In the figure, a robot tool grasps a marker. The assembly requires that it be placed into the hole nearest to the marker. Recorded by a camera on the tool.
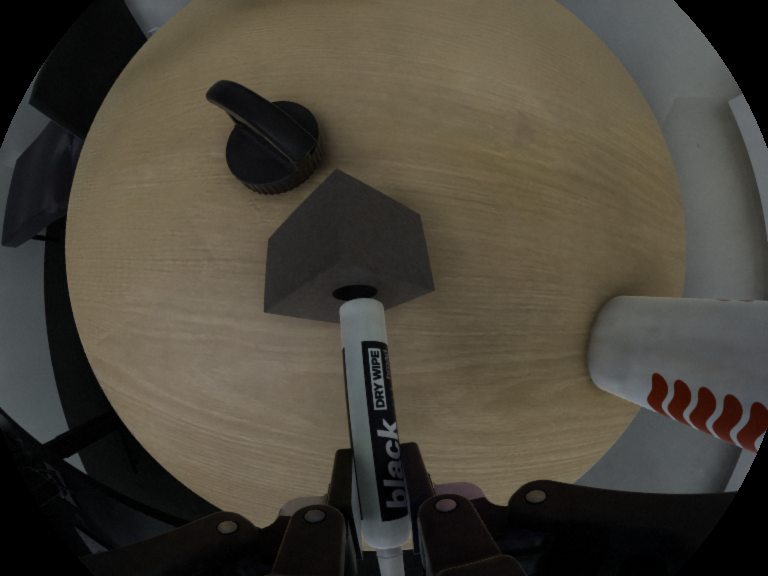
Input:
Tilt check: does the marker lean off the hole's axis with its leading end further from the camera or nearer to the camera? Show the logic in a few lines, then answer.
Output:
If it were straight, the marker would be seen about 73° from end-on
It's seen about 62° from end-on
Its rear end leans 73 - 62 = 11° nearer to the camera, so its leading end points further from the camera
So: Further
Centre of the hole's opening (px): (355,293)
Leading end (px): (361,308)
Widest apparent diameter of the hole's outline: 46 px
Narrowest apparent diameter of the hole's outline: 16 px
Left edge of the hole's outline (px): (332,295)
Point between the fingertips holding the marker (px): (378,469)
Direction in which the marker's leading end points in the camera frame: [-0.11, -0.85, 0.52]
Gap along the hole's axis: 6.9 mm
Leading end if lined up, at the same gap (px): (356,309)
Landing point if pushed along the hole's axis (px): (360,292)
